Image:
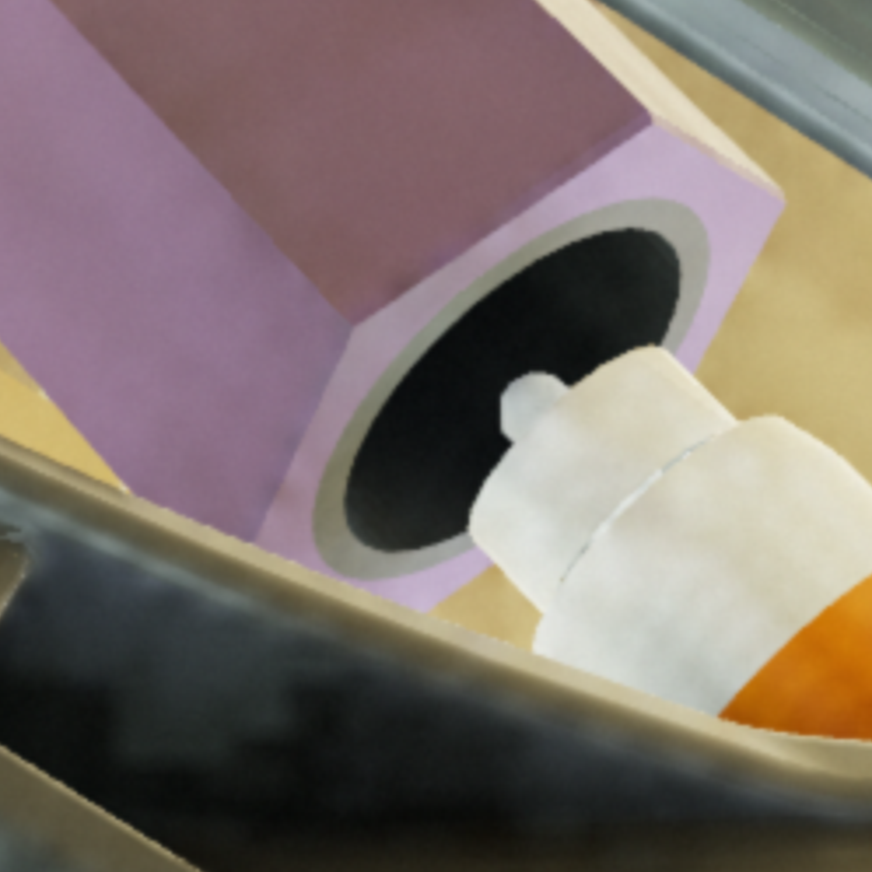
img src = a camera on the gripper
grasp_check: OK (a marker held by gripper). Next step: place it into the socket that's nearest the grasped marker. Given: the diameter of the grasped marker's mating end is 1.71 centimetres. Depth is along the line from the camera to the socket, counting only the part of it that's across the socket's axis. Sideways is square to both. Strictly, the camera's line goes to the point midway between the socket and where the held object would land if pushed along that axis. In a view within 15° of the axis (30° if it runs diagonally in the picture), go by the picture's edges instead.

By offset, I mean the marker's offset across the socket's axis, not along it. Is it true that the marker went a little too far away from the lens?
No

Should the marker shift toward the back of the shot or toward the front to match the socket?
Toward the back

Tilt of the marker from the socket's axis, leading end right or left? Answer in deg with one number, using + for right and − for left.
-1

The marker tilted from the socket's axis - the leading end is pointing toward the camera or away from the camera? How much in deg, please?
toward, 6°

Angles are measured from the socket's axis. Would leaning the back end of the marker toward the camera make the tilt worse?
No

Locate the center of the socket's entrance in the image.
[516, 393]

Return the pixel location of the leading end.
[512, 385]

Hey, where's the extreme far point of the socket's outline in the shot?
[574, 454]

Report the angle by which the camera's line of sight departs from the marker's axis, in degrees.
71°

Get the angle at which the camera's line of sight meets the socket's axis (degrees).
65°

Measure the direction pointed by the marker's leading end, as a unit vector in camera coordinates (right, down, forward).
[-0.67, -0.66, 0.34]

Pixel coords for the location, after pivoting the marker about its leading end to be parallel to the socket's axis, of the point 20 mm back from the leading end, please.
[792, 682]

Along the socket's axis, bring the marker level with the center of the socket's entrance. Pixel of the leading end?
[486, 357]
